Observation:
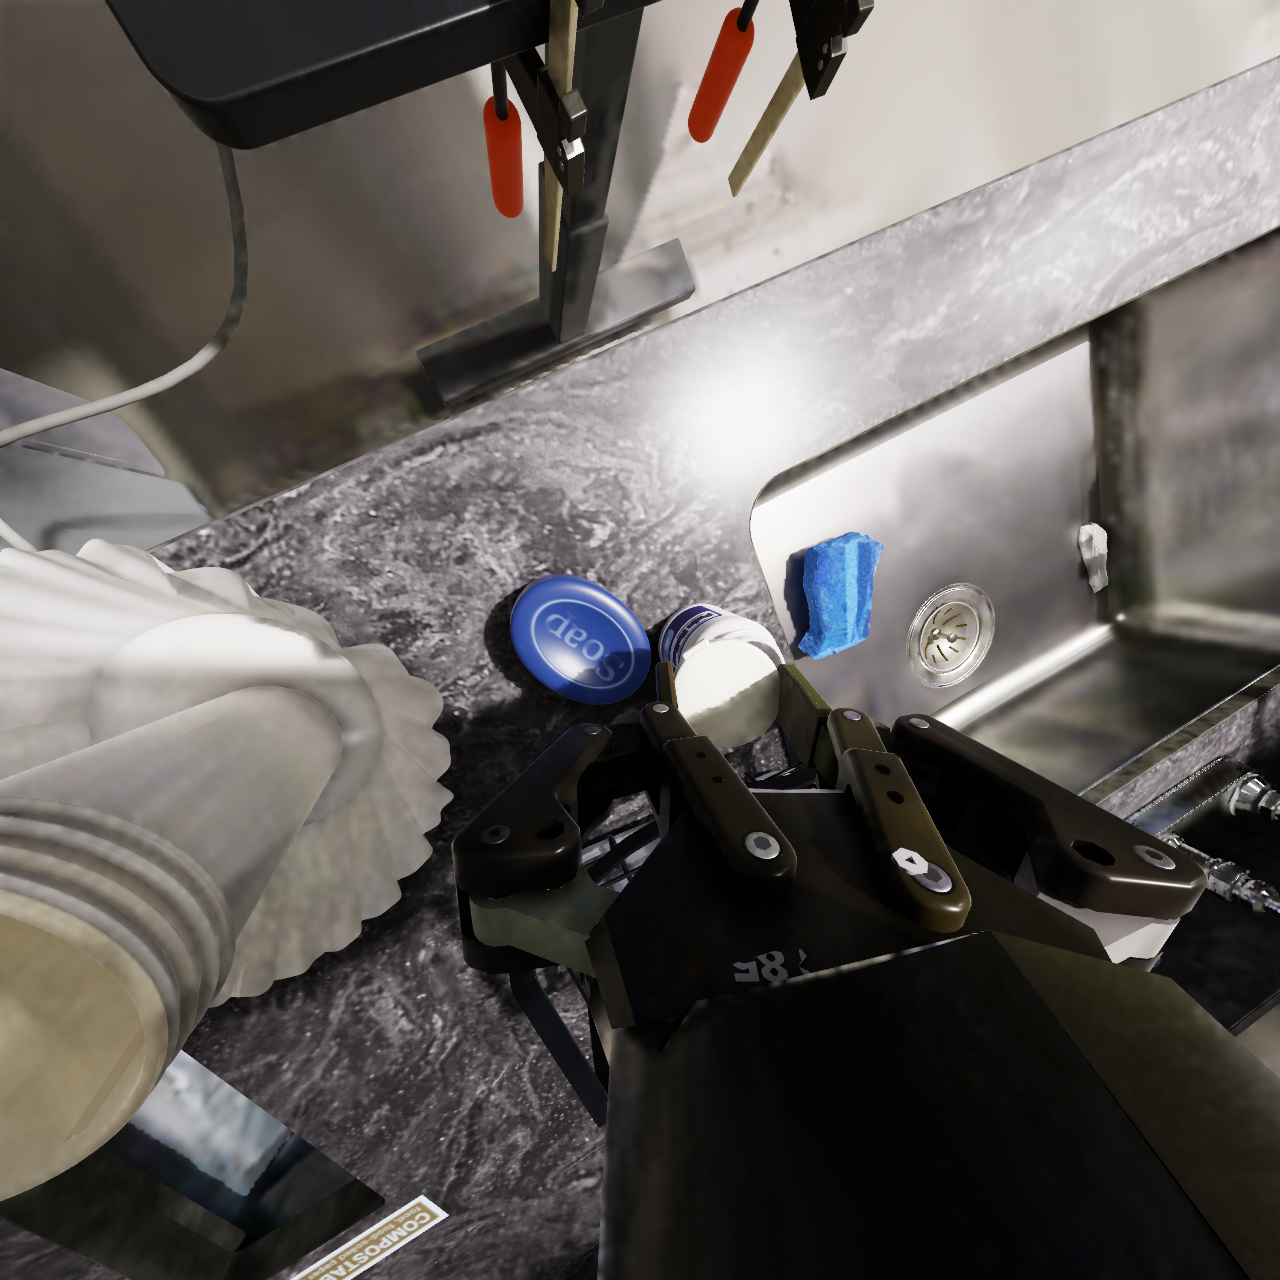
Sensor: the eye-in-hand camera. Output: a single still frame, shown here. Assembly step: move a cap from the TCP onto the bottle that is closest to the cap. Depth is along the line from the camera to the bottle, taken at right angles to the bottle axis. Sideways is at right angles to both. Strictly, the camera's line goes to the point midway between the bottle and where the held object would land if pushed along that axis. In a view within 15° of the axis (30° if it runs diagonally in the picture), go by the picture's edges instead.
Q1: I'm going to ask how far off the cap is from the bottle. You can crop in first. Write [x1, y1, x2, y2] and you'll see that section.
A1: [590, 550, 840, 800]
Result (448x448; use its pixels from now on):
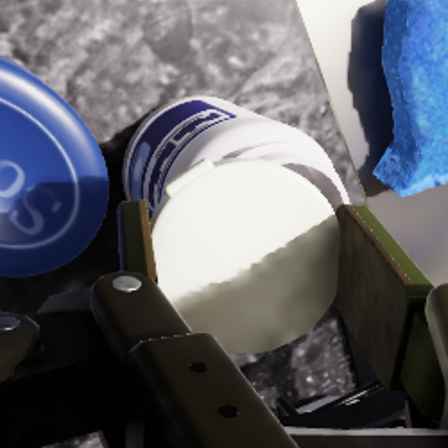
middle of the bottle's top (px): (284, 230)
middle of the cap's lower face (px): (239, 251)
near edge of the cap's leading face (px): (164, 194)
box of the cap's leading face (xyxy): [144, 157, 334, 341]
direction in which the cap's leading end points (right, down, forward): [0.00, -0.15, 0.99]
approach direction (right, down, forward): [-0.24, -0.23, 0.94]
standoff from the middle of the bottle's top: 11 mm
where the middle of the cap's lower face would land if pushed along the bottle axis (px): (219, 235)
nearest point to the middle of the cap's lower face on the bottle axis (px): (307, 245)
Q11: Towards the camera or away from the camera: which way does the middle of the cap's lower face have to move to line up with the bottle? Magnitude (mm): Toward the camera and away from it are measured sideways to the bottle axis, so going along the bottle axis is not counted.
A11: 14 mm away
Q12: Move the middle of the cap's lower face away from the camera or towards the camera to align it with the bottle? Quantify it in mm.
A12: 14 mm away
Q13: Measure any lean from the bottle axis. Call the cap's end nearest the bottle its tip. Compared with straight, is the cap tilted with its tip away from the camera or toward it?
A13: It's tilted with its tip away from the camera.
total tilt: 15°
